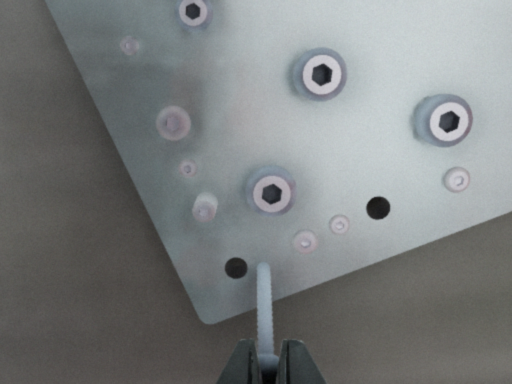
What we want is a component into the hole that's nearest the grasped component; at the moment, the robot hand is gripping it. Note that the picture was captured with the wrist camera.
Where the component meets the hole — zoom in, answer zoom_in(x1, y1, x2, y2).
zoom_in(210, 250, 330, 370)
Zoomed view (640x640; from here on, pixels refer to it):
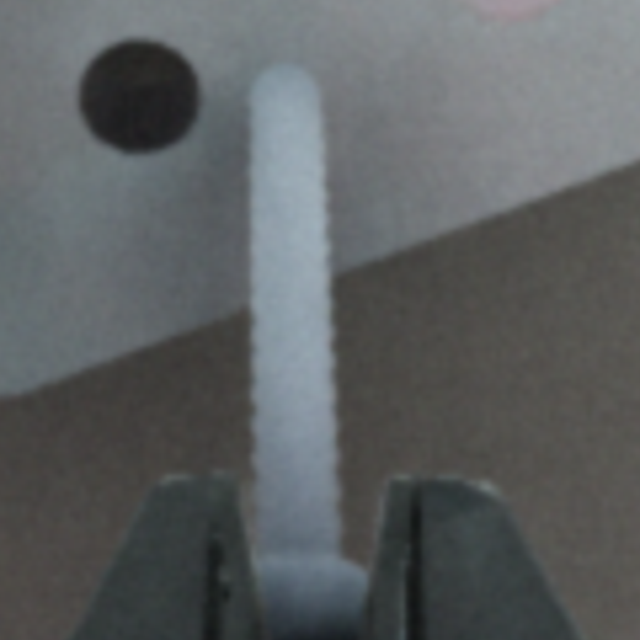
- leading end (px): (285, 89)
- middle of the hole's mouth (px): (139, 97)
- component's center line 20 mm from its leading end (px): (293, 366)
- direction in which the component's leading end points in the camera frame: [0.00, -0.44, 0.90]
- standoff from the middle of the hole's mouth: 1.2 mm
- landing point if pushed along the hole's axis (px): (284, 80)
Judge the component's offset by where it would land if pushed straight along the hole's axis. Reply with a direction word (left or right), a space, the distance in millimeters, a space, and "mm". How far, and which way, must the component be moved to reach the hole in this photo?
left 7.1 mm
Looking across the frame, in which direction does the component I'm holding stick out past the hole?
To the right.
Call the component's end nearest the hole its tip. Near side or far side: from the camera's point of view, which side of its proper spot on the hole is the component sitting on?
Near side
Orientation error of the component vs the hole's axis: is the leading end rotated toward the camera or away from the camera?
toward
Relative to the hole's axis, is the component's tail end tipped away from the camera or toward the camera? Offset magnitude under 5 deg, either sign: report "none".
away
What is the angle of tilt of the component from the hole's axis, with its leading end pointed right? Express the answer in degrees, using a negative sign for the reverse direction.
1
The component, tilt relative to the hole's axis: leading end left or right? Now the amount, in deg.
1 deg right
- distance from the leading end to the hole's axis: 7.1 mm
